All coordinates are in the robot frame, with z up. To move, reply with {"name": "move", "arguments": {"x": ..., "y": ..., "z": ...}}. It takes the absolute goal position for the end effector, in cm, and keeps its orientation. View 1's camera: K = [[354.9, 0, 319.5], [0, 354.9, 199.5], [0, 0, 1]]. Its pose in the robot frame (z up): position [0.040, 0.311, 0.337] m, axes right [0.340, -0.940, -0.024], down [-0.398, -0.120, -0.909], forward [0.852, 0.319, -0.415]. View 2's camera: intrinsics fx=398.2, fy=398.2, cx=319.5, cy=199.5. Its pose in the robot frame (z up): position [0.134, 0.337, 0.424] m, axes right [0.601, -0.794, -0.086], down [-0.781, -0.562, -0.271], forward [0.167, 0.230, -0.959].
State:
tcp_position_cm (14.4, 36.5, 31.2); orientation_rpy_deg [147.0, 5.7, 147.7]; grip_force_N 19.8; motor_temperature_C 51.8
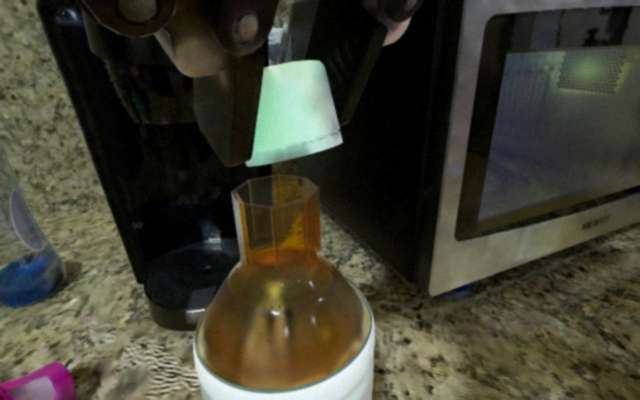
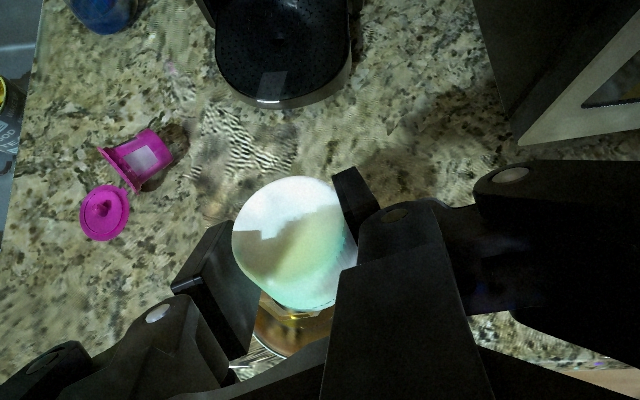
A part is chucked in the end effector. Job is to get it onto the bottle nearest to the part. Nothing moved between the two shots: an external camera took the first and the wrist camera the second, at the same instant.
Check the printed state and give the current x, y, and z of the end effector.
(14.4, 36.5, 31.2)
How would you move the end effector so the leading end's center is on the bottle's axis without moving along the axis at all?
{"name": "move", "arguments": {"x": 13.5, "y": 36.8, "z": 31.2}}
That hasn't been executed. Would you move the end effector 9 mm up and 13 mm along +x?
{"name": "move", "arguments": {"x": 15.7, "y": 36.5, "z": 32.1}}
